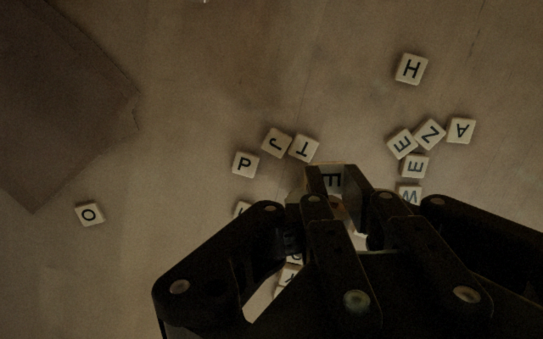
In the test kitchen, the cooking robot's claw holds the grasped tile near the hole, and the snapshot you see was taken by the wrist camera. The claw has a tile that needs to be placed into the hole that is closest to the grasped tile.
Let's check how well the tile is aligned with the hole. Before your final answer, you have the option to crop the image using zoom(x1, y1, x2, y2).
zoom(270, 120, 370, 220)
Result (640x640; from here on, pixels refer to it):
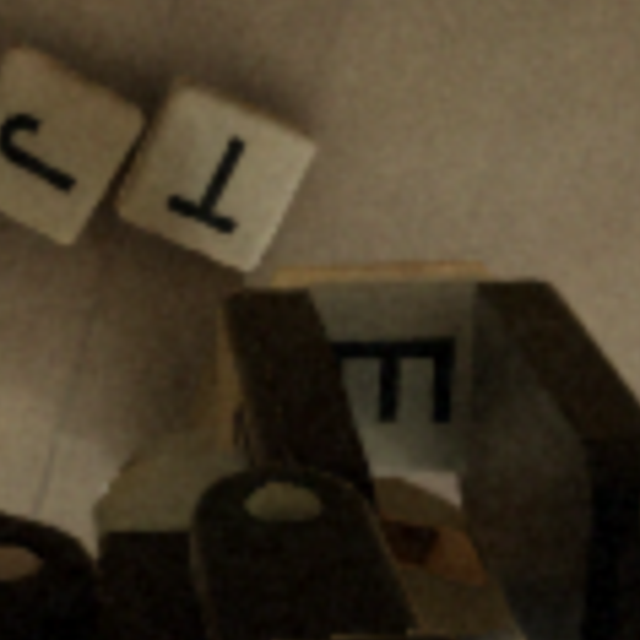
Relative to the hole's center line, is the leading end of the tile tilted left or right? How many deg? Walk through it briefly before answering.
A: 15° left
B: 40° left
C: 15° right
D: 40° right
Leading end at (376, 470)
10 mm back along its center line: (380, 366)
If it were straight, that would be at (411, 368)
The difference has a component of 30.0 px left
At about 11.67 px/mm, that's 30.0 / 11.67 = 2.6 mm
Its tail end leans asin(2.6 / 10) = 15° that way, so its leading end points right
Final answer: C
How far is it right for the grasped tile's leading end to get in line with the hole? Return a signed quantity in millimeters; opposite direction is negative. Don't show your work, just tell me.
-2.6
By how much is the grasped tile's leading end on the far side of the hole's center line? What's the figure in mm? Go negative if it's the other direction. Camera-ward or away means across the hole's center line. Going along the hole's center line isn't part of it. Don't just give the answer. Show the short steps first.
Leading end at (376, 470), hole at (327, 524)
Gap along the axis ≈ 10.6 mm
Pushed straight in, it lands at (341, 573)
Its miss has a component of 42.0 px closer to the camera
Scale that way ≈ 4.11 px/mm
Offset = 42.0 / 4.11 = 10.2 mm
Final answer: -10.2
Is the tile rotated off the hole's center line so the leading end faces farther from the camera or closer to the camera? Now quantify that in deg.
7° farther
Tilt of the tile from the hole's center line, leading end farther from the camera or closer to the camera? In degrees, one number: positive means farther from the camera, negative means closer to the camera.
7
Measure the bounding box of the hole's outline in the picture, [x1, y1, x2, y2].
[200, 474, 460, 576]
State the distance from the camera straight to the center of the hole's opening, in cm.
19.1 cm
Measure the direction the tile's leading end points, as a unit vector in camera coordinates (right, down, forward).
[0.04, 0.93, 0.36]
